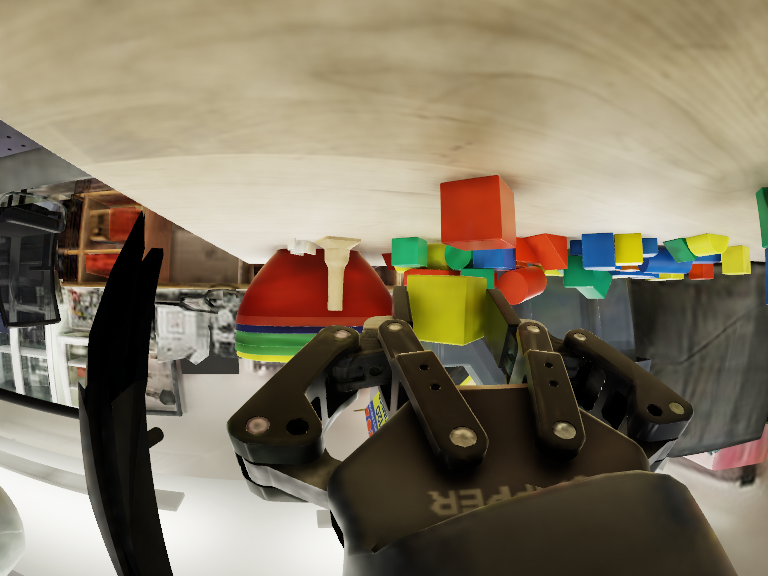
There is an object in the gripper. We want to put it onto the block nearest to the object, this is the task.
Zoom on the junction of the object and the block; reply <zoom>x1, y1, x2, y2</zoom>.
<zoom>290, 200, 540, 450</zoom>
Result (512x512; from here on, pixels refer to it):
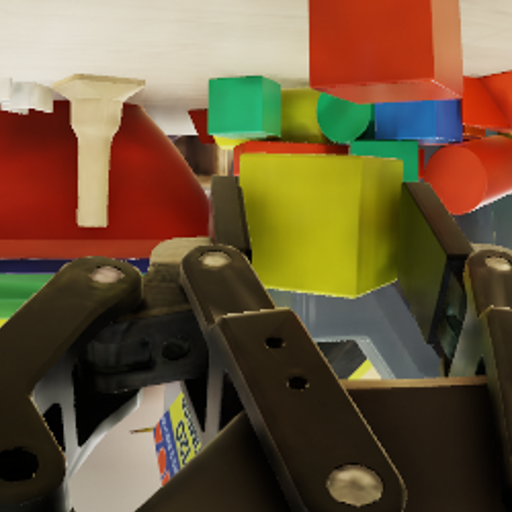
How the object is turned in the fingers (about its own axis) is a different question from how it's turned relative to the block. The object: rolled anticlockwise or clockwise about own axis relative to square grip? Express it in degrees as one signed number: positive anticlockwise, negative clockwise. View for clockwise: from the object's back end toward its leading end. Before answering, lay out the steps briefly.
Across its leading end, its midline runs from [270, 154] to [384, 157]
Square in the fingers, that would run from [263, 153] to [385, 158]
So it's rolled about 34° anticlockwise
Final answer: 34
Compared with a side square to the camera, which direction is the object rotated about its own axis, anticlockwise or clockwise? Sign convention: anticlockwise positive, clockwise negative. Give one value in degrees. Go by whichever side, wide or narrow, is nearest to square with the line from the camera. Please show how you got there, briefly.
Across its leading end, its midline runs from [270, 154] to [384, 157]
Square to the camera, that would run from [263, 154] to [387, 158]
So it's rolled about 23° anticlockwise
Final answer: 23
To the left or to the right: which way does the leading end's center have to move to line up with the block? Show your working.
Leading end at [325, 156], block at [390, 94]
Gap along the axis ≈ 14.9 mm
Pushed straight on, it lands at [325, 91]
Its miss has a component of 65.6 px to the left
Scale that way ≈ 4.28 px/mm
Offset = 65.6 / 4.28 = 15.3 mm
Final answer: Right
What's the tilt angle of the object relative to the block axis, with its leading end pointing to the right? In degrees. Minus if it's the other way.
2
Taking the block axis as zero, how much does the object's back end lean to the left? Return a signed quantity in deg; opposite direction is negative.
2
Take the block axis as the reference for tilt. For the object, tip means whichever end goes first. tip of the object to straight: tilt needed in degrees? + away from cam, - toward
+2°
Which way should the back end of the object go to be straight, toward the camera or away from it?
Toward the camera, by 2°.
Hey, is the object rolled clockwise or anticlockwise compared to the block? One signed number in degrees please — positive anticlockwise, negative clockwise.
-1
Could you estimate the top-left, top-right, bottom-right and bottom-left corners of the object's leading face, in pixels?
[238, 152], [361, 155], [404, 159], [296, 156]
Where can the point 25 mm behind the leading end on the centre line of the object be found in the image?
[321, 265]
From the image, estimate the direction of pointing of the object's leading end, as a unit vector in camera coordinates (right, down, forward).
[0.03, -1.00, -0.02]
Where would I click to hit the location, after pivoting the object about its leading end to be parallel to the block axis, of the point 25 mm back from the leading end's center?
[324, 265]
